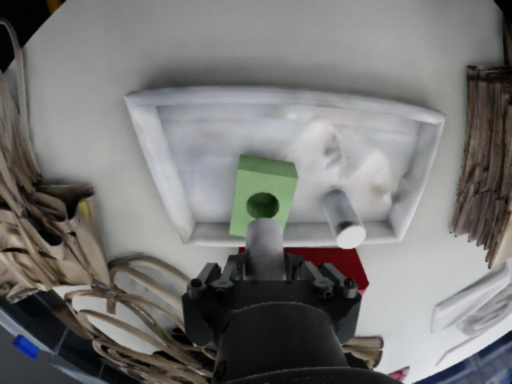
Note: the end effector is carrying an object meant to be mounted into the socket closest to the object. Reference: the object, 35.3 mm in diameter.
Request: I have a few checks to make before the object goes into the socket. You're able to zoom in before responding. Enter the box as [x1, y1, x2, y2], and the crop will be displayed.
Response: [180, 150, 330, 300]
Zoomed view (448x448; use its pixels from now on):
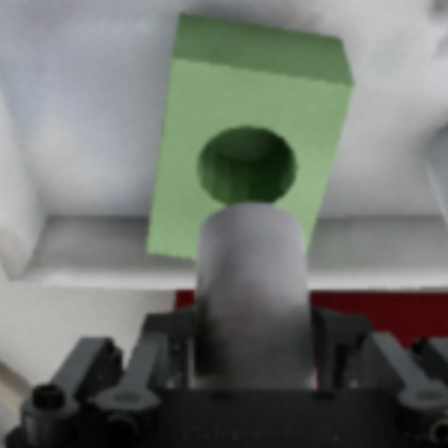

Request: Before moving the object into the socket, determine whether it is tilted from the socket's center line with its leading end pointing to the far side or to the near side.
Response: near side

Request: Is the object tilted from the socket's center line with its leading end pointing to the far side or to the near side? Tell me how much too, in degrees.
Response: near side, 9°

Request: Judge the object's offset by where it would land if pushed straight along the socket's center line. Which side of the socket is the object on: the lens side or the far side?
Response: the far side

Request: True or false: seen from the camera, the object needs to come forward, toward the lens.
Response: True
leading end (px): (250, 233)
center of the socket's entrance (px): (247, 169)
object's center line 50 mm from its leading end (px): (253, 359)
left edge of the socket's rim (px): (196, 170)
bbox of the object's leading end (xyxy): [199, 198, 301, 264]
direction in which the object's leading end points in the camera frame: [0.00, -0.65, 0.76]
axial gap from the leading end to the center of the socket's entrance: 35 mm
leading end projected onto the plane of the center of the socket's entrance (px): (249, 174)
